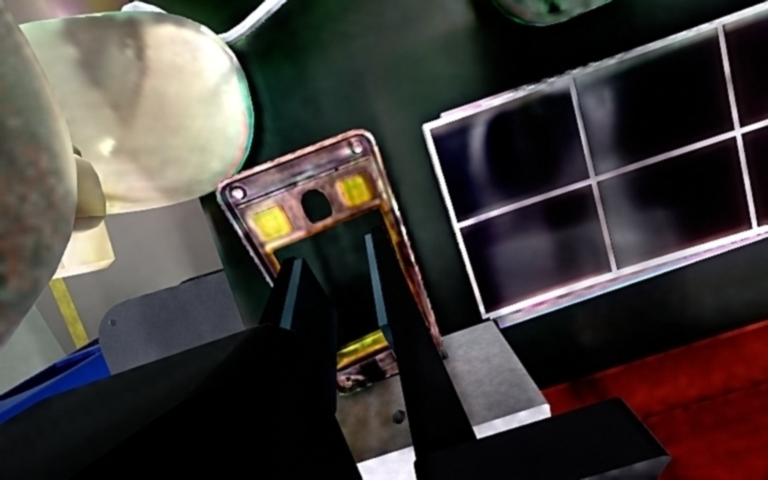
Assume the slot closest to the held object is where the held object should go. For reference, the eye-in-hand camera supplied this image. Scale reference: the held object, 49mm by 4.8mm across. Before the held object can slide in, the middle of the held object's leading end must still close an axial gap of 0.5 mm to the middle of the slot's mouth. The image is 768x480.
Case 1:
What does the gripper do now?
Roll the held object 8° clockwise, as seen from its tail end. Then push it straight in.
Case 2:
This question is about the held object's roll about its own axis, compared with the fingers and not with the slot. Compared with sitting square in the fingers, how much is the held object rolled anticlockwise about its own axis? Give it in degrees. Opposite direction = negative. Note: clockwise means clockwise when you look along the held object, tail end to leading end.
9
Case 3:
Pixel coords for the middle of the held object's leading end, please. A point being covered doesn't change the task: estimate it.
(392, 370)
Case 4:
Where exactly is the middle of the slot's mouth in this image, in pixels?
(392, 371)
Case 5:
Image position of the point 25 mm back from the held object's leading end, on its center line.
(372, 328)
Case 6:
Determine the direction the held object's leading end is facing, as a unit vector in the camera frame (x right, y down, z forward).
[0.32, 0.86, 0.41]
